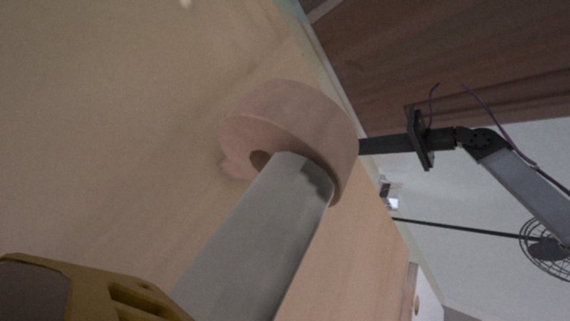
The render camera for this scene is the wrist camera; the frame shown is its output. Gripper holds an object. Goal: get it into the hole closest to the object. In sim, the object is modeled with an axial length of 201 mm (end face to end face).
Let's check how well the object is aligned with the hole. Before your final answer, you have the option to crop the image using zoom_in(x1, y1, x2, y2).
zoom_in(120, 21, 420, 321)
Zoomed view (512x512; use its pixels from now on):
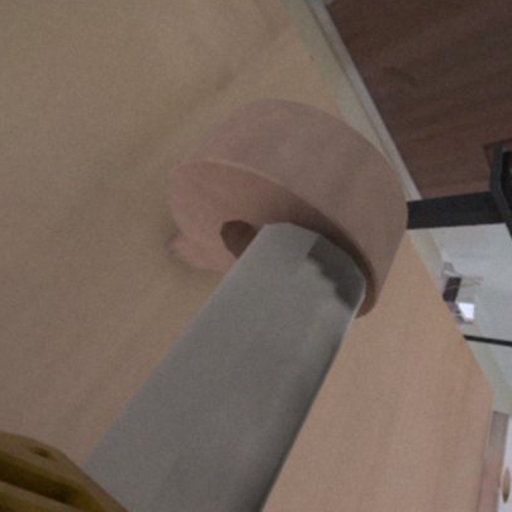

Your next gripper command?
Tilt the object's tail end 3° right, pivoting on its leading end. Move the object 11 mm left and 17 mm away from the camera. Then guide it straight in.
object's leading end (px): (309, 265)
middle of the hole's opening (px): (262, 255)
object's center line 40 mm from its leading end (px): (190, 451)
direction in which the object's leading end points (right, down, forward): [0.51, -0.70, 0.49]
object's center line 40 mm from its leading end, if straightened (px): (202, 458)
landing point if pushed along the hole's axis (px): (316, 251)
